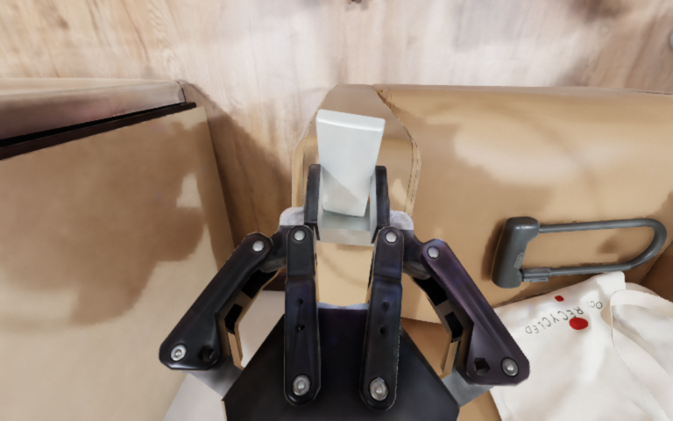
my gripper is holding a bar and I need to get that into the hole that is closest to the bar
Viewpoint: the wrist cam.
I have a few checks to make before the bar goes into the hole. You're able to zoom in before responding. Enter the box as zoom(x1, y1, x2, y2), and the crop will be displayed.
zoom(230, 20, 450, 240)
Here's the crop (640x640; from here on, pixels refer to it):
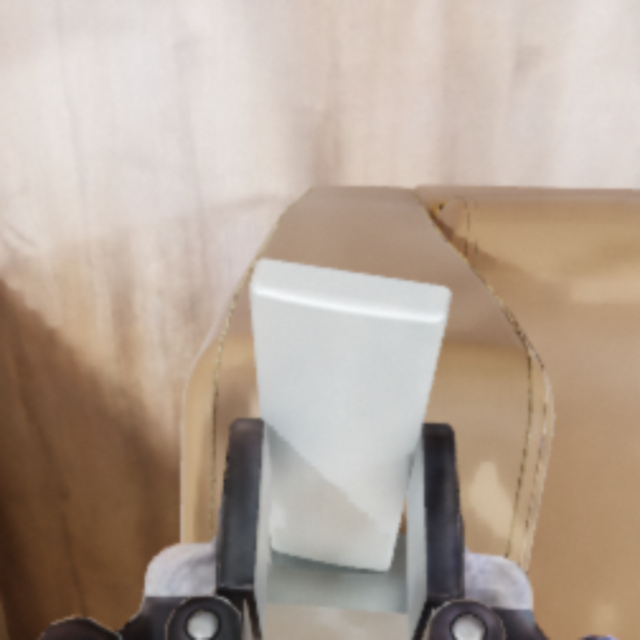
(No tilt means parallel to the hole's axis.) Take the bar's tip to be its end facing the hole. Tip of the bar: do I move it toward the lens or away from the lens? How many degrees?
Toward the lens, 9°
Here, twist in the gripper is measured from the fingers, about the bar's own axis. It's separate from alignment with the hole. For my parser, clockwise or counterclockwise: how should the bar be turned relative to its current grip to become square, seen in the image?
counterclockwise
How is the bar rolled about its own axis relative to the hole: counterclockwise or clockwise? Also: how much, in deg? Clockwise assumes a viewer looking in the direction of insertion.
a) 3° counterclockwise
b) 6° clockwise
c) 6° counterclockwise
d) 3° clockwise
b
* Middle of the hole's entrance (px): (328, 558)
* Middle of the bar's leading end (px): (331, 552)
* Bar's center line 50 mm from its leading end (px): (338, 439)
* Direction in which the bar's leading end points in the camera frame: [-0.01, 0.43, 0.90]
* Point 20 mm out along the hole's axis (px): (330, 509)
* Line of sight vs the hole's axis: 35°
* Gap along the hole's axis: 3.6 mm
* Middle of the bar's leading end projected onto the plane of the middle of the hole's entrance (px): (330, 560)
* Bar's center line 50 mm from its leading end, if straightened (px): (338, 406)
